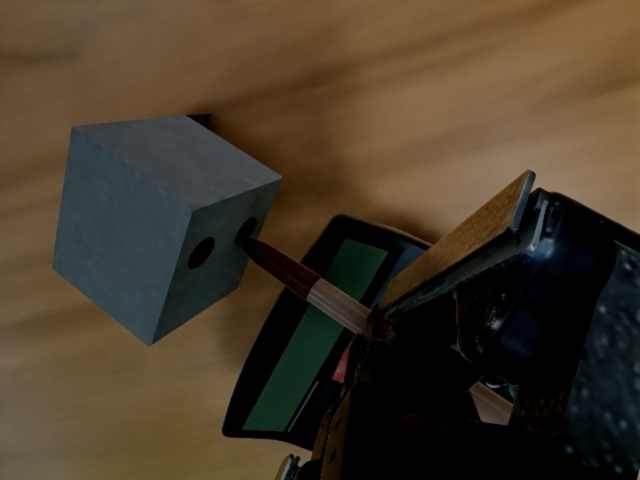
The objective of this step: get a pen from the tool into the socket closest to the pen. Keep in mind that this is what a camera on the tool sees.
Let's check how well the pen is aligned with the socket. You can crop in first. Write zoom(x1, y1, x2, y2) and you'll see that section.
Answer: zoom(190, 180, 320, 310)
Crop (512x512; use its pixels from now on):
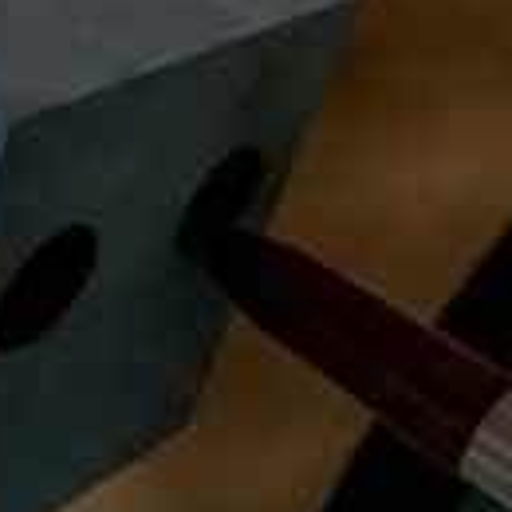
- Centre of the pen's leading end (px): [203, 236]
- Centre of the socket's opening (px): [219, 202]
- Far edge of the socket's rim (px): [238, 216]
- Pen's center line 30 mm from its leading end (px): [453, 405]
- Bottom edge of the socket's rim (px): [180, 257]
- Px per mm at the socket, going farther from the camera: 3.8
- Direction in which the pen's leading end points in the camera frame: [-0.81, -0.52, 0.27]
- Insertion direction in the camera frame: [-0.81, -0.54, 0.22]
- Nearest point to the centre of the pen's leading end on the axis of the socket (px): [225, 206]
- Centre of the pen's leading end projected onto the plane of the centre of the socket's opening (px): [196, 232]
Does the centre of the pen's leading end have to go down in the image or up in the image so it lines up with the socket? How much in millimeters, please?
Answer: Up, 3.6 mm
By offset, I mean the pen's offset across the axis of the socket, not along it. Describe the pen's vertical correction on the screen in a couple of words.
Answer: Move it up
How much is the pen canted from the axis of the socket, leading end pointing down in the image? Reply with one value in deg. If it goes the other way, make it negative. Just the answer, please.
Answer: 1
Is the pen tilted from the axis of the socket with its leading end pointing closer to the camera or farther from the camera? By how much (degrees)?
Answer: Farther, 3 degrees
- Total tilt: 3 degrees
